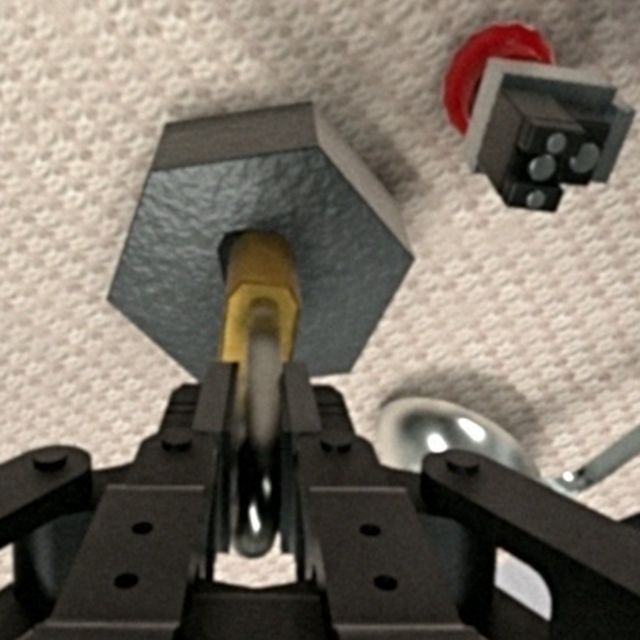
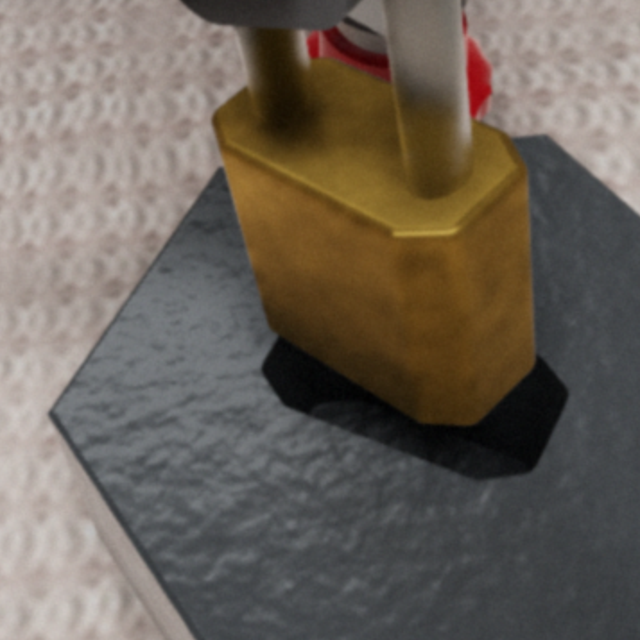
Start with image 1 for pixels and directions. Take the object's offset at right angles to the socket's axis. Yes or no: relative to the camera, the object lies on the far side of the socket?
No
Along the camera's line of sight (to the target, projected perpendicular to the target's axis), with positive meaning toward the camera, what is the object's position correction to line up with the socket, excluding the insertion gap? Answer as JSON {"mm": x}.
{"mm": -3.1}
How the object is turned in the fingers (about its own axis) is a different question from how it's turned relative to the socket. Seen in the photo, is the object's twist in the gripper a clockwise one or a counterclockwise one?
It's a clockwise twist.
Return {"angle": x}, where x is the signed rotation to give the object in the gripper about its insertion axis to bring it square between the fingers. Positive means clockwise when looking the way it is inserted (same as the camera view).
{"angle": -7}
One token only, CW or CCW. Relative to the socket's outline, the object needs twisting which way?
CCW
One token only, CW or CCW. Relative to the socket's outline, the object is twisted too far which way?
CW
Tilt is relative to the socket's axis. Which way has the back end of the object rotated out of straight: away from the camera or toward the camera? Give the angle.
Toward the camera, 8°
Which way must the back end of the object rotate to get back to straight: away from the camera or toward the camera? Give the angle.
Away from the camera, 8°
